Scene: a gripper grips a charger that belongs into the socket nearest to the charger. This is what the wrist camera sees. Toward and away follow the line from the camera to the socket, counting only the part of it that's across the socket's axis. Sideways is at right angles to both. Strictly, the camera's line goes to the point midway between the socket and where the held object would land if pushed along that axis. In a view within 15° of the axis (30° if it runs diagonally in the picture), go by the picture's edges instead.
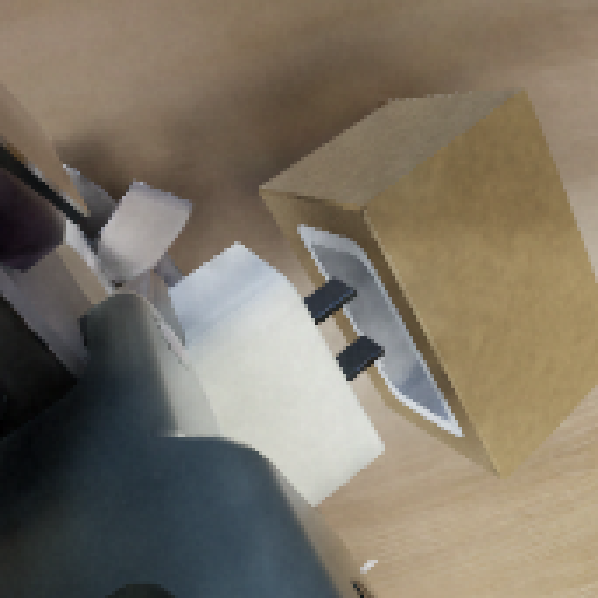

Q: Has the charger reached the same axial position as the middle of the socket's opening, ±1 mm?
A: No

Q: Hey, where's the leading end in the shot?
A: (361, 315)

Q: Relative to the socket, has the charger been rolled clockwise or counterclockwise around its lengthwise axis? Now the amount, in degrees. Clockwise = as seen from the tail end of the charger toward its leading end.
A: Clockwise, 9°

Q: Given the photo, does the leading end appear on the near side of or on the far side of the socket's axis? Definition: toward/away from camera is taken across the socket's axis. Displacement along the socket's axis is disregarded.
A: Near side

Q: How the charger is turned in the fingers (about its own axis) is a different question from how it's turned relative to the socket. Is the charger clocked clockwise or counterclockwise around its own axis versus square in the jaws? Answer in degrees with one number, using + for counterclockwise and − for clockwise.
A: -15

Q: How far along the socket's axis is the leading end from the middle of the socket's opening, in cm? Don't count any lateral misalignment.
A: 0.5 cm

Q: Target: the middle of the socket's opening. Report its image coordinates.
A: (380, 334)

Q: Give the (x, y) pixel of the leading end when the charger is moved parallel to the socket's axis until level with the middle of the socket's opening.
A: (385, 296)

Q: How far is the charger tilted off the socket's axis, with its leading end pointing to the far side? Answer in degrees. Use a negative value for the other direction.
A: -1

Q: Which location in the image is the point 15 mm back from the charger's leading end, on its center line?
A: (284, 374)

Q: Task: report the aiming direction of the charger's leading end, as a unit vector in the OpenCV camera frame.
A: [0.77, -0.54, 0.34]

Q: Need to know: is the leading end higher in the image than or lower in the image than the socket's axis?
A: Higher

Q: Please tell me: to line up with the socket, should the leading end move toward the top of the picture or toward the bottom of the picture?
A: Down
